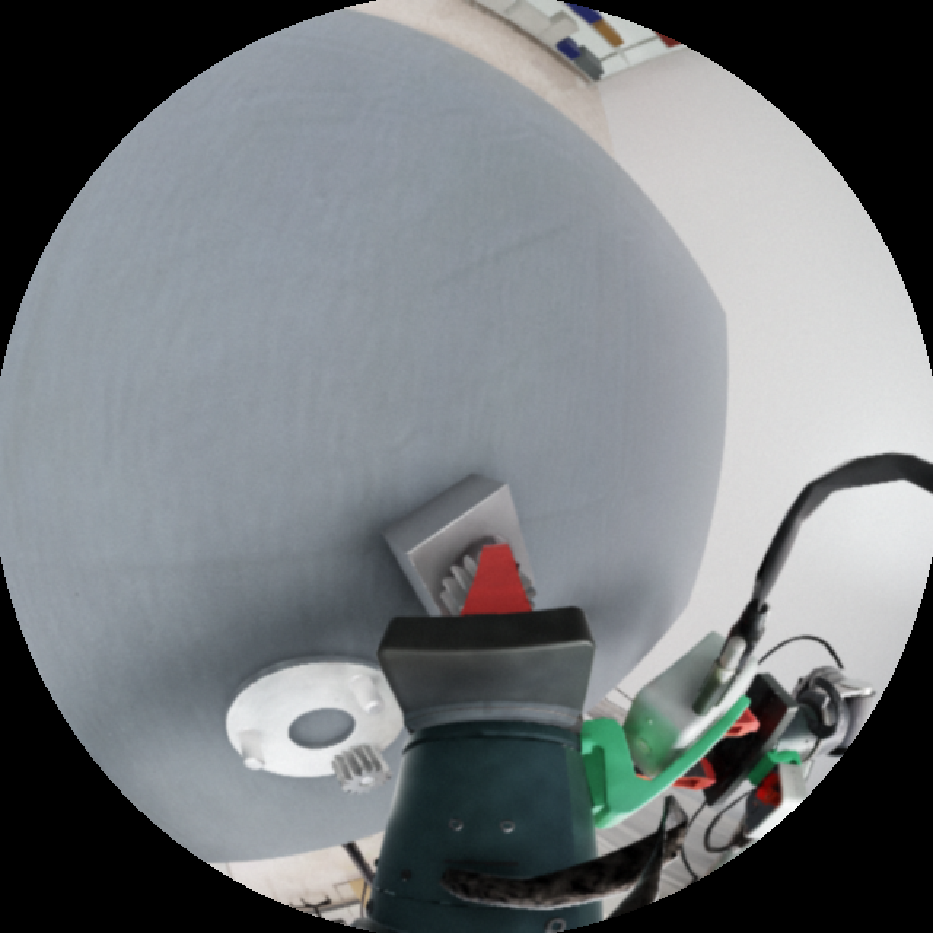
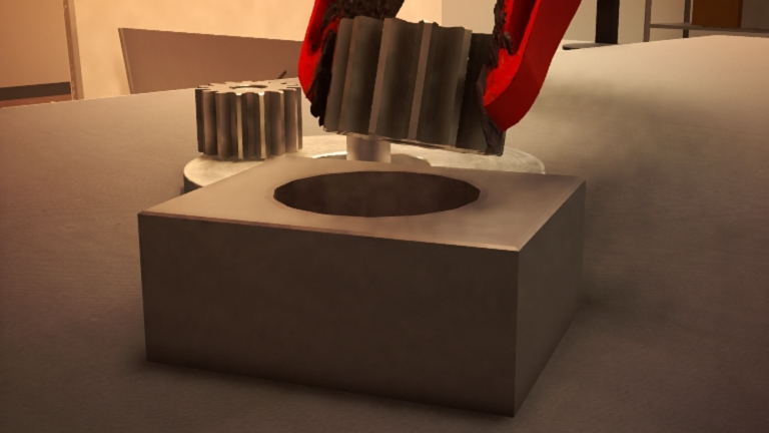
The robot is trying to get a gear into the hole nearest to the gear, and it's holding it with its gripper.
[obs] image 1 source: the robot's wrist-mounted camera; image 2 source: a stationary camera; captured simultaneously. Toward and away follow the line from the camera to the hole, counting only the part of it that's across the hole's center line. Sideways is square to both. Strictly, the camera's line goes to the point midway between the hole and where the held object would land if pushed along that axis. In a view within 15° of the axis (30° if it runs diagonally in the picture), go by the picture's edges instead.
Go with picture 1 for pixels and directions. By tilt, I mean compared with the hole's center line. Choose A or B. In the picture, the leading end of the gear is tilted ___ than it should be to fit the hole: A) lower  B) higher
B
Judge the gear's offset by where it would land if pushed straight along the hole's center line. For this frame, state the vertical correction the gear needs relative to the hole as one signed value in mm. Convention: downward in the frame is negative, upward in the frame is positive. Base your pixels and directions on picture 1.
+6.7 mm
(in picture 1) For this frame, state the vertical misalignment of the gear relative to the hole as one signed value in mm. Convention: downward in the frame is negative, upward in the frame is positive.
-6.7 mm
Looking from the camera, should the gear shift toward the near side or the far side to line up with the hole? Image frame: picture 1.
Far side
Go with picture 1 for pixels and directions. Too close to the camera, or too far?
Too close.
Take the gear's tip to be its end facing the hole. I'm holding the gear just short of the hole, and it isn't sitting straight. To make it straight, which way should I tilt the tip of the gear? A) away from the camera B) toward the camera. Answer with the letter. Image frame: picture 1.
B
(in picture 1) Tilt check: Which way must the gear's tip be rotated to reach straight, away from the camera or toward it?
The tip must be rotated 9° toward the camera.
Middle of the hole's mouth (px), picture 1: (482, 573)
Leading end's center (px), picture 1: (478, 585)
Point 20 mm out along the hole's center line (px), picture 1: (505, 588)
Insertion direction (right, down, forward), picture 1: [-0.58, -0.16, 0.80]
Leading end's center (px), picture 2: (412, 143)
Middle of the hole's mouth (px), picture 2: (376, 191)
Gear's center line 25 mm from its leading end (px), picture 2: (427, 36)
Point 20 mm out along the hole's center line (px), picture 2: (376, 104)
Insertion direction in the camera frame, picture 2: [0.00, 0.97, 0.24]
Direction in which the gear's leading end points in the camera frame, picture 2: [-0.14, 0.99, 0.04]
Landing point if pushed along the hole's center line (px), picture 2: (412, 184)
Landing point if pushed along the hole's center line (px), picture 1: (467, 577)
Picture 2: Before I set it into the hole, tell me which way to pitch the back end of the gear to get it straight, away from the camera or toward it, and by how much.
Toward the camera by 12°
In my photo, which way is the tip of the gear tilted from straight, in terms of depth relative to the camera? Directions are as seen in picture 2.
Toward the camera
